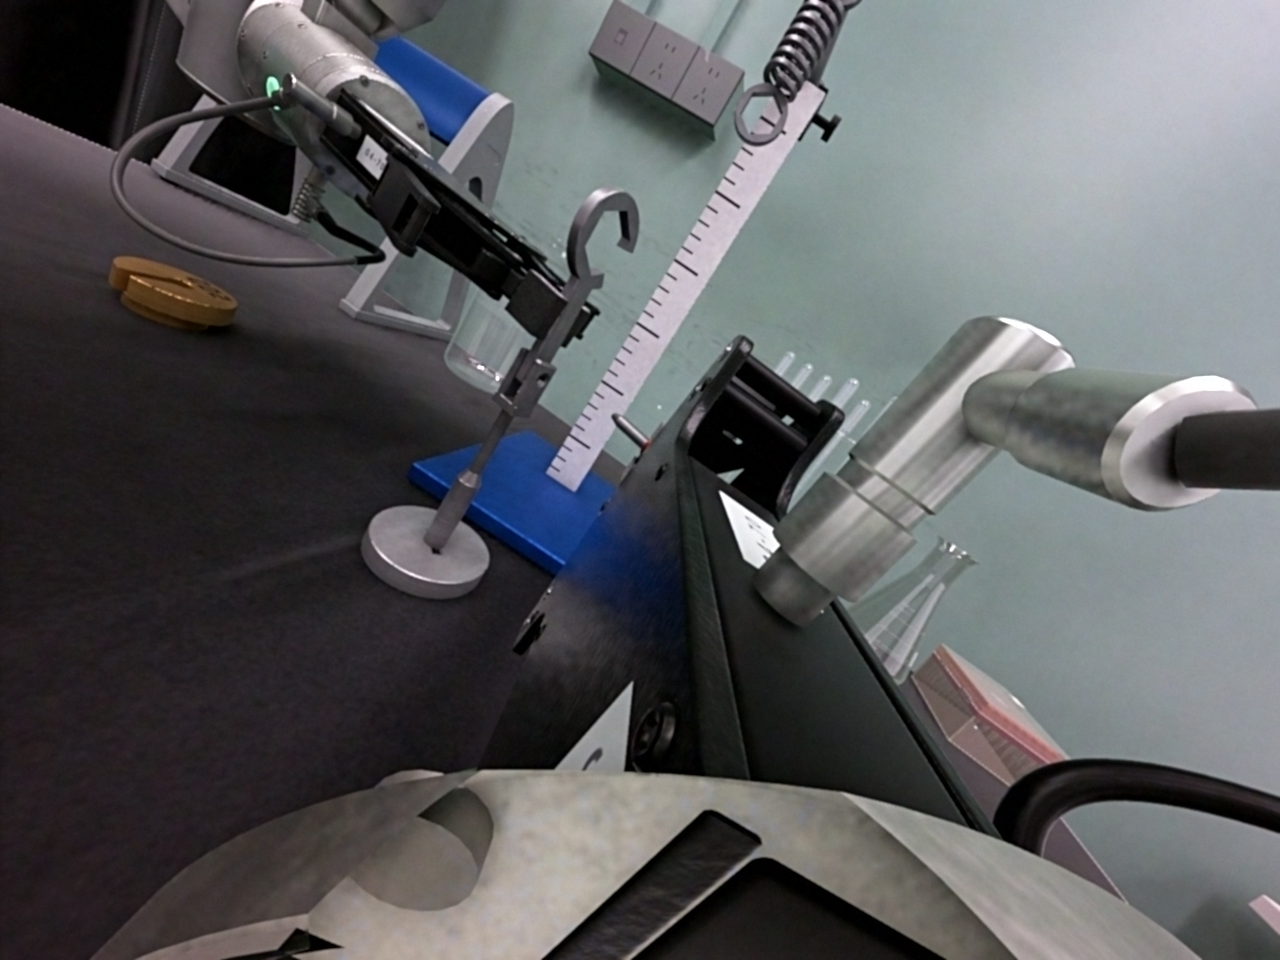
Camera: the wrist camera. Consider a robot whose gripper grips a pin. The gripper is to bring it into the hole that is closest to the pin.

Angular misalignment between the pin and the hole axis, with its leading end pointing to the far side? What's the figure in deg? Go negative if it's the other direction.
8

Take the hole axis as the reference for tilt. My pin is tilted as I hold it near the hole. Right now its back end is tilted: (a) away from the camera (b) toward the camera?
b

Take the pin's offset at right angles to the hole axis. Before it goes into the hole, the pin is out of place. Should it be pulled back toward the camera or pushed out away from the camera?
Pulled back

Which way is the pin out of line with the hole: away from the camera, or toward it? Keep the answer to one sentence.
It is out of line away from the camera.
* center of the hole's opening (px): (542, 380)
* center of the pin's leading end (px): (613, 415)
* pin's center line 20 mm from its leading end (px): (646, 445)
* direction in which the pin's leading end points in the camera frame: [-0.65, -0.63, 0.42]
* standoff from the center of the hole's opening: 34.5 mm
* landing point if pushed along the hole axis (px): (554, 367)
